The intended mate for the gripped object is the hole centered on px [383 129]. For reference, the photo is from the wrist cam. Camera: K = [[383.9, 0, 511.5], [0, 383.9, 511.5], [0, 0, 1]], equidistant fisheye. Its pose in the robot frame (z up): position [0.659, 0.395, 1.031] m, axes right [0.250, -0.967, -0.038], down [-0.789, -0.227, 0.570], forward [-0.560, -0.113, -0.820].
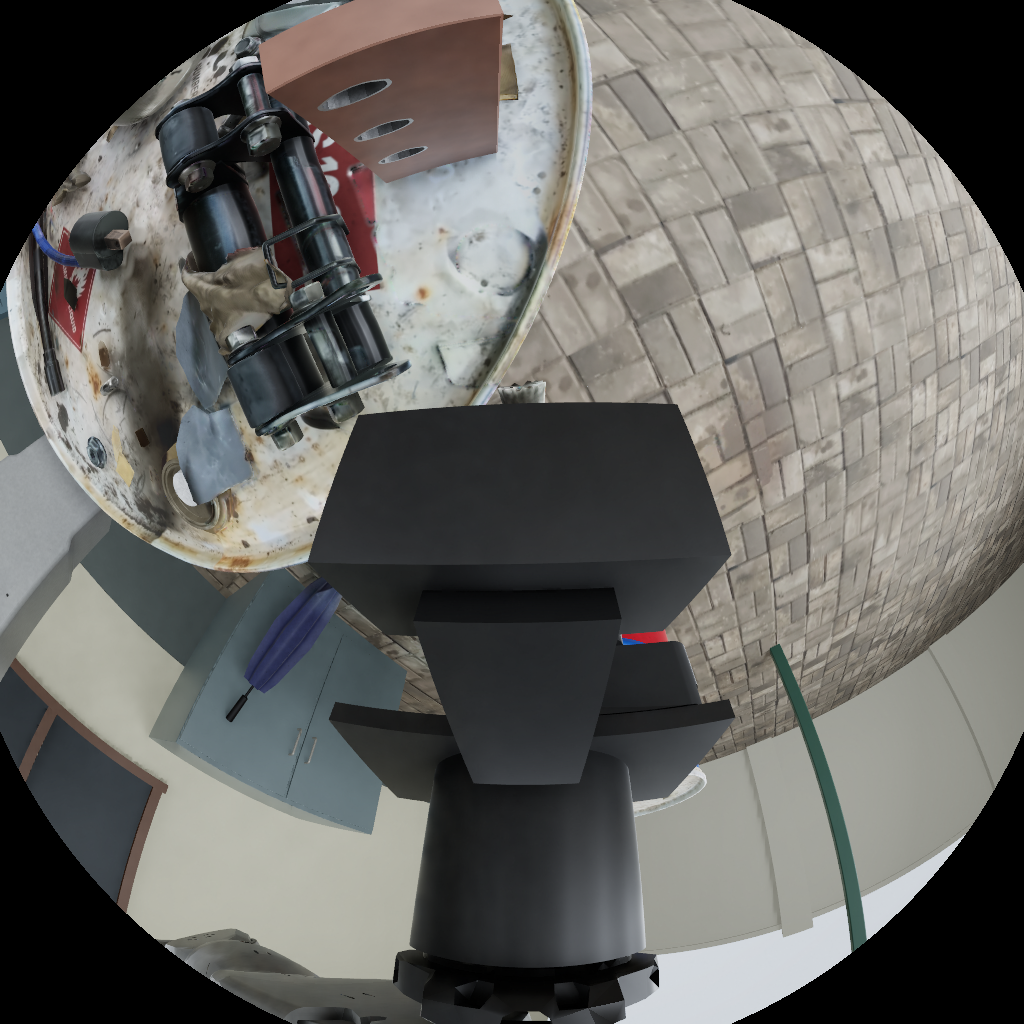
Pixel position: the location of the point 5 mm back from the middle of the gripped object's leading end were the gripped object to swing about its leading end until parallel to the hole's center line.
(525, 396)

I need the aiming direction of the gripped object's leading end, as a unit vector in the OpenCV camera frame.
[-0.06, -0.80, -0.60]

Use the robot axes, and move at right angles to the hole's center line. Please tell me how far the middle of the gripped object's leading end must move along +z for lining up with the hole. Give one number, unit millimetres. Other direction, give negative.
-7.6

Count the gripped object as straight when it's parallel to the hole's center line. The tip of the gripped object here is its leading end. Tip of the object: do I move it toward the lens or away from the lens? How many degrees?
Away from the lens, 4°

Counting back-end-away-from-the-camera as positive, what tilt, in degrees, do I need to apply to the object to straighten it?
-4 degrees

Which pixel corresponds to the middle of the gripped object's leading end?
(521, 382)

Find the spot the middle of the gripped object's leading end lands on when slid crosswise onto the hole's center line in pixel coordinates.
(458, 391)

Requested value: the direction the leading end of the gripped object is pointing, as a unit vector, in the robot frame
[0.95, 0.30, 0.04]

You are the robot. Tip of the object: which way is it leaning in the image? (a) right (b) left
a

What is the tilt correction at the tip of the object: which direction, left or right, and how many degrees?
Left, 9°

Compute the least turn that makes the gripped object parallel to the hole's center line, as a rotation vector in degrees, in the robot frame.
[-1, 2, 10]

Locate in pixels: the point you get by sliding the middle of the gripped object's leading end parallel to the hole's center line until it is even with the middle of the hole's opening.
(447, 98)

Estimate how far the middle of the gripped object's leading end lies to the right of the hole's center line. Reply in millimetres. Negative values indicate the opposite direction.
+22.3

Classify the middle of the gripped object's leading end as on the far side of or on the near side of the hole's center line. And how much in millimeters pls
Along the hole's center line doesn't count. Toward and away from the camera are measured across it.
11.3 mm to the near side

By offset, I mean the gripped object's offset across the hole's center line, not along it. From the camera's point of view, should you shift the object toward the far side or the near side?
The far side
